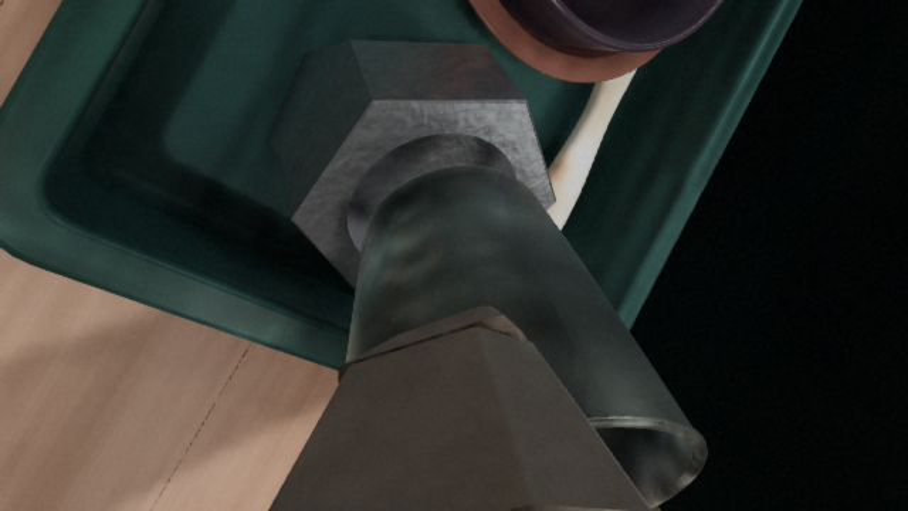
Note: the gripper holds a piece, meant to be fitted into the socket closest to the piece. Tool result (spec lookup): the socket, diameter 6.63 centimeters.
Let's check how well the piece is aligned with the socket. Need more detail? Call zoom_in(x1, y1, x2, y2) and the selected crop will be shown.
zoom_in(190, 0, 660, 470)
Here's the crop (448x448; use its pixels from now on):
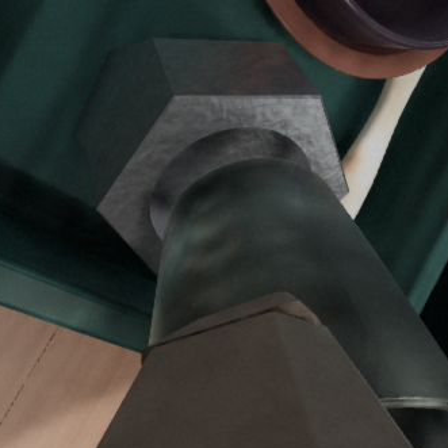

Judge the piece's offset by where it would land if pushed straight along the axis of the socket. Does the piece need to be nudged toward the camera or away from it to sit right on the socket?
Away from it

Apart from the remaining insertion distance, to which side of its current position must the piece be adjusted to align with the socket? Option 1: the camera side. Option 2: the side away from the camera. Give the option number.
2

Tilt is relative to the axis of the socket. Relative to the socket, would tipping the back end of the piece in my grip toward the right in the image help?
Yes

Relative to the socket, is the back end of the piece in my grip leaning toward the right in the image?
No
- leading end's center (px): [250, 223]
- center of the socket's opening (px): [233, 200]
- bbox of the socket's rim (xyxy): [150, 127, 311, 259]
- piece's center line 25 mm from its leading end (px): [265, 284]
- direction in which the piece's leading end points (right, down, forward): [-0.17, -0.73, 0.66]
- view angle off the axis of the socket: 44 degrees
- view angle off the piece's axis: 46 degrees
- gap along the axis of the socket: 0.0324 m
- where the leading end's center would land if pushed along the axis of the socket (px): [225, 164]
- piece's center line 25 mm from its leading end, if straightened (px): [276, 281]
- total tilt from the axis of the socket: 7 degrees
